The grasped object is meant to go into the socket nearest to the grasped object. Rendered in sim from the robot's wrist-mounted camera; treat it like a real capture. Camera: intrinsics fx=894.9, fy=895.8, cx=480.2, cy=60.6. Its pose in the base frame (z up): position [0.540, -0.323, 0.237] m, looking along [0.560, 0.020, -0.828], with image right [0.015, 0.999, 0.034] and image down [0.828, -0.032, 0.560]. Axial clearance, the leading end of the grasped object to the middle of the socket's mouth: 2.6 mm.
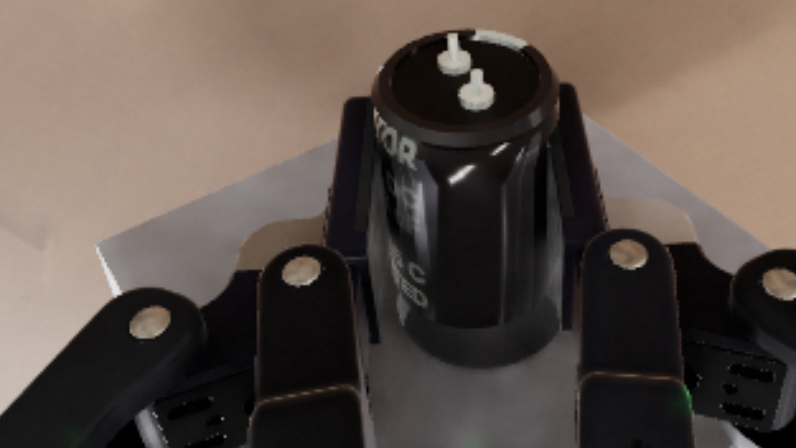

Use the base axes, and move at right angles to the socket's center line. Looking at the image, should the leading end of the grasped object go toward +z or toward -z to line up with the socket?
+z
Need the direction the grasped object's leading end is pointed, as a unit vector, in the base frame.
[1.00, 0.01, -0.02]
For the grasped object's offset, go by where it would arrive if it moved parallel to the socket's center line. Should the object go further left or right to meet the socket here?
right
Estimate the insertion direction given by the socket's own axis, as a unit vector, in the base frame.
[1.00, 0.00, 0.00]
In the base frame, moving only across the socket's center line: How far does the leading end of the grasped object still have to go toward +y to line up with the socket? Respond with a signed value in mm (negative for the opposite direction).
+1.4
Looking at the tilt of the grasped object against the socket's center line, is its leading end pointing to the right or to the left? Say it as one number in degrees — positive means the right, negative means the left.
+1
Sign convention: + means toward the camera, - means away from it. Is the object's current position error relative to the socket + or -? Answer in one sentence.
The error is -.
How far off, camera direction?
5.3 mm too far from the camera.
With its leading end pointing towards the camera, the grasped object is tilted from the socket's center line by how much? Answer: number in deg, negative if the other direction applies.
-1
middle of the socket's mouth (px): (482, 297)
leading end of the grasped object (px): (473, 266)
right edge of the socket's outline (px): (566, 295)
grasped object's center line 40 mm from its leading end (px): (466, 97)
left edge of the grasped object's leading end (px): (393, 268)
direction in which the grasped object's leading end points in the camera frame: [0.02, 0.82, 0.58]
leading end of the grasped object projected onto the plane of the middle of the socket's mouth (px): (474, 275)
